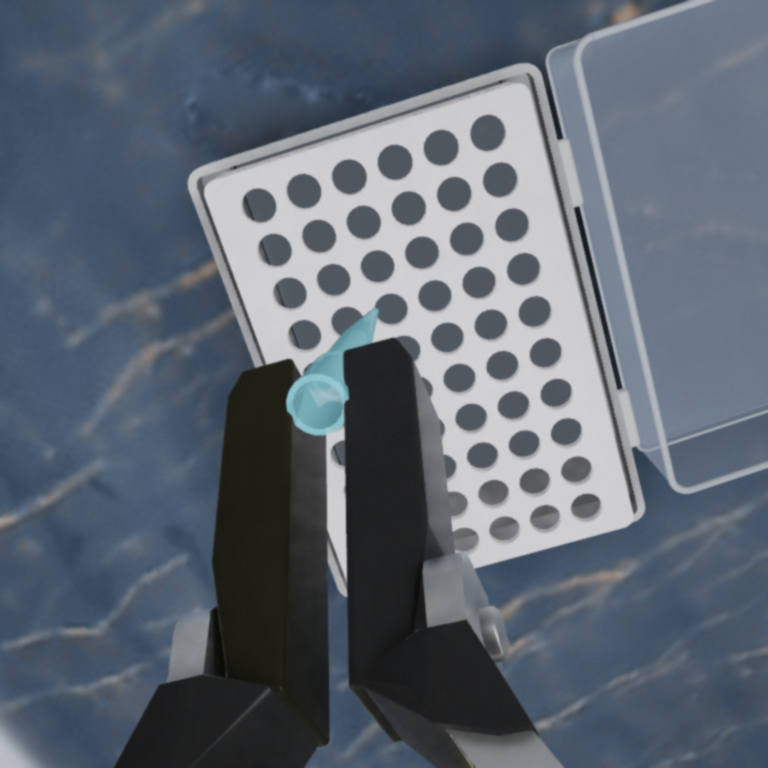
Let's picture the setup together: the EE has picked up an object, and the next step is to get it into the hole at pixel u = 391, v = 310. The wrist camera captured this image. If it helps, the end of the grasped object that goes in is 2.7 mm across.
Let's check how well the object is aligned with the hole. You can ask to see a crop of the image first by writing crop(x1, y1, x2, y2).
crop(330, 250, 450, 370)
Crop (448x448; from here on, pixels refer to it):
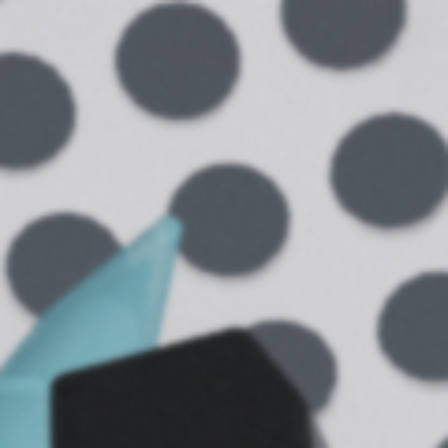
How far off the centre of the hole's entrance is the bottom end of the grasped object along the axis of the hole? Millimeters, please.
Unclear from nearly end-on: about 0 to 15 mm. A side view would help.
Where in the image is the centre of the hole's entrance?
[228, 224]
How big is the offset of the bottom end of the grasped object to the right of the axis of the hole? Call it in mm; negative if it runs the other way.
-3.7
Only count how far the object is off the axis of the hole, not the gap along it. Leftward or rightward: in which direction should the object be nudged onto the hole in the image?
Rightward
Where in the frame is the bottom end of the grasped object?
[168, 229]
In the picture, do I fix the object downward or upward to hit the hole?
Fix it downward in the picture.
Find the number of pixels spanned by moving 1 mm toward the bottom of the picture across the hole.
15.7
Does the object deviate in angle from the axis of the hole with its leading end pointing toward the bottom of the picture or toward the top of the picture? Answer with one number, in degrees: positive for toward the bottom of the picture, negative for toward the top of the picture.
3
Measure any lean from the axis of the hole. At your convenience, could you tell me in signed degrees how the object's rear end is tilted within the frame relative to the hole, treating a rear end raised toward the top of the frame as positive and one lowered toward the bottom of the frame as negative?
+3°
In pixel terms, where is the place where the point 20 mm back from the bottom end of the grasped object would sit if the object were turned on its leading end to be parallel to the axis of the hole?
[166, 323]
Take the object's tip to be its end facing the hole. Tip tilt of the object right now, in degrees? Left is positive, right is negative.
-7°
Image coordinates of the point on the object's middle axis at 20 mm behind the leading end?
[122, 302]
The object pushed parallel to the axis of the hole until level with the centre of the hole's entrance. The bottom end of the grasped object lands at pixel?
[168, 181]
